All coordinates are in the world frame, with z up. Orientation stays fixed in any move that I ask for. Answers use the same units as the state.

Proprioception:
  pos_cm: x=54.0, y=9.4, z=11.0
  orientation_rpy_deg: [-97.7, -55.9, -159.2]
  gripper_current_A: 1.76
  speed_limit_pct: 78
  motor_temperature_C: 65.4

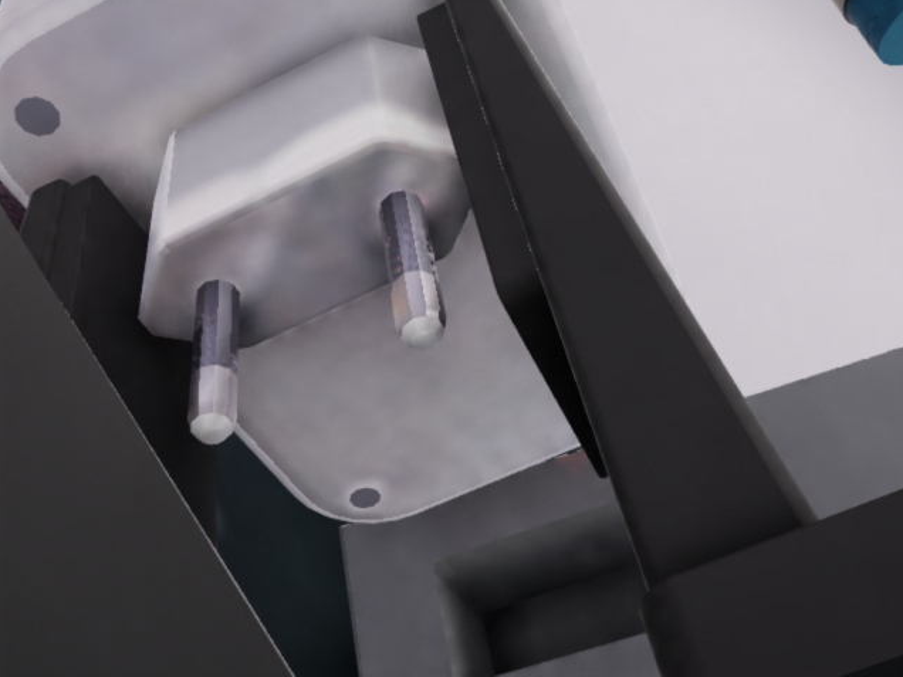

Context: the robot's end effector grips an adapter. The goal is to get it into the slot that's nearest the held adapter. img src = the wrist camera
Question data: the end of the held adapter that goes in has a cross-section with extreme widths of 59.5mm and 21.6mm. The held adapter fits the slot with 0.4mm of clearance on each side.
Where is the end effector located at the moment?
x=54.0, y=9.4, z=11.0
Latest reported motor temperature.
65.4 C
